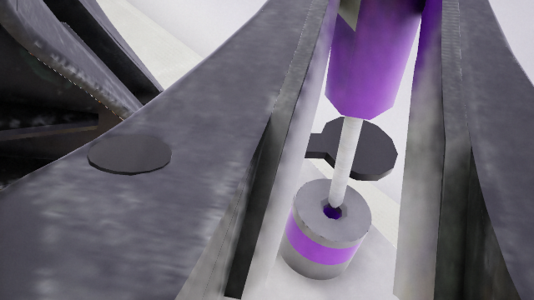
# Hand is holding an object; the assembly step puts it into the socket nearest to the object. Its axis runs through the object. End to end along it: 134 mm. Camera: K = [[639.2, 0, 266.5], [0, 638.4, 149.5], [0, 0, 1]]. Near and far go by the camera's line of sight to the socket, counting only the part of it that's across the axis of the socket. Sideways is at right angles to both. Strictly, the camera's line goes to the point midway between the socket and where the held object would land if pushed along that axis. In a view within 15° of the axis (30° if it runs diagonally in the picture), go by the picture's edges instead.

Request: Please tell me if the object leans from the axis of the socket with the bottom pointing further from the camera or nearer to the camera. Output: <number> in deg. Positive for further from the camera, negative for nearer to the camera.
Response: 20
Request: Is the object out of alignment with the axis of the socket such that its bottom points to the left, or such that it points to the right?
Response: Right
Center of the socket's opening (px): (333, 208)
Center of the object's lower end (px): (334, 204)
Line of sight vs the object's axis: 24°
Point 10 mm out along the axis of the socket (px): (343, 190)
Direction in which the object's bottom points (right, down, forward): [0.00, 0.48, 0.88]
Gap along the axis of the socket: 2 mm
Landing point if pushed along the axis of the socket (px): (332, 208)
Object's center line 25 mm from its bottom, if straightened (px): (358, 156)
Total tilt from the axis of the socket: 20°
